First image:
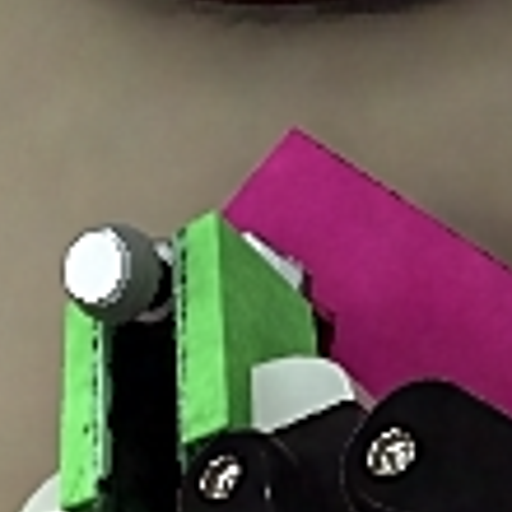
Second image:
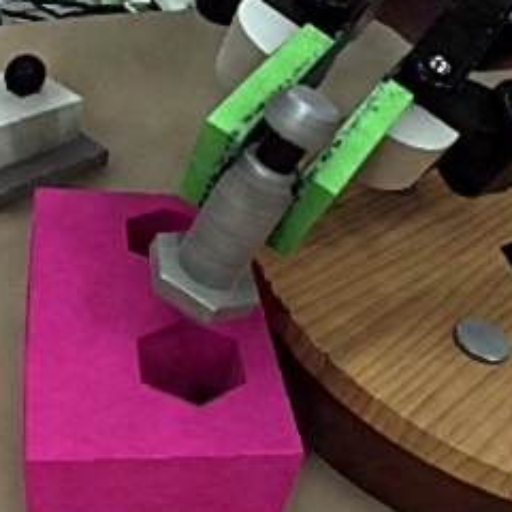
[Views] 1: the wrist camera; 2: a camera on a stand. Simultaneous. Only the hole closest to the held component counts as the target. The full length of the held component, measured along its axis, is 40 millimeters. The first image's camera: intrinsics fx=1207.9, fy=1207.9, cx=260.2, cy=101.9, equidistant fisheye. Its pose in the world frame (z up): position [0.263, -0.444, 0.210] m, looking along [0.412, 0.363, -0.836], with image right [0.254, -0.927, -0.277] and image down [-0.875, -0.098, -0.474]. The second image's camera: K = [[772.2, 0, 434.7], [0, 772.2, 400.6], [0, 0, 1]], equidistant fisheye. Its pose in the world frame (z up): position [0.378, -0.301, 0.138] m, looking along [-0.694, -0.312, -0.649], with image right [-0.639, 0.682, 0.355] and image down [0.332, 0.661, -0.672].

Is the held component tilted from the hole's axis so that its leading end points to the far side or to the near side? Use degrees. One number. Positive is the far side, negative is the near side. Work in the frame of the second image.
-2
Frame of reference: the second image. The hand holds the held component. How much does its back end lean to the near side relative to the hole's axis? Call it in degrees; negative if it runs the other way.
-2
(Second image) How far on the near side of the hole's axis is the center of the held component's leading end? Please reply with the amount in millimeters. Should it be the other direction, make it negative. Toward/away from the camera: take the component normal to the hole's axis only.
-1.5
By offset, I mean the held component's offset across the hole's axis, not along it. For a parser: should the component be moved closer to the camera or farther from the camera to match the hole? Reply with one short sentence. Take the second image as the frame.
It should be moved closer to the camera.
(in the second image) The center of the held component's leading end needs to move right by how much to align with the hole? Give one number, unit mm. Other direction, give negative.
1.7
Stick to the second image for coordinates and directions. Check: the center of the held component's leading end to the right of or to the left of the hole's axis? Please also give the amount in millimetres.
left, 1.7 mm
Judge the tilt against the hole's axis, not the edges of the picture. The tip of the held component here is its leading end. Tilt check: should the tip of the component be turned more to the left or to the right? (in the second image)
right
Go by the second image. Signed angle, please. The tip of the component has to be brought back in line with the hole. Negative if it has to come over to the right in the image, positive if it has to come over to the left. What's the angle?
-16°
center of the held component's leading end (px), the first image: x=254, y=310
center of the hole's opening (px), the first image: x=270, y=344
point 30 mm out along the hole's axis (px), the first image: x=210, y=277
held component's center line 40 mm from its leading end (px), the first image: x=94, y=268
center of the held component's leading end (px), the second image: x=196, y=286
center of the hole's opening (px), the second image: x=190, y=360
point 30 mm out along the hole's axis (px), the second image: x=219, y=230
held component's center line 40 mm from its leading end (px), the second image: x=314, y=101
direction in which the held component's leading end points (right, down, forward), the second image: [-0.59, 0.63, 0.51]
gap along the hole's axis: 16.4 mm
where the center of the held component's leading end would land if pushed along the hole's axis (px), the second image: x=182, y=353
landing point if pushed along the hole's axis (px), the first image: x=284, y=344
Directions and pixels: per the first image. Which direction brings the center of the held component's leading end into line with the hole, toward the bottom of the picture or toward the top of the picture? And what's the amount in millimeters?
up, 0.3 mm
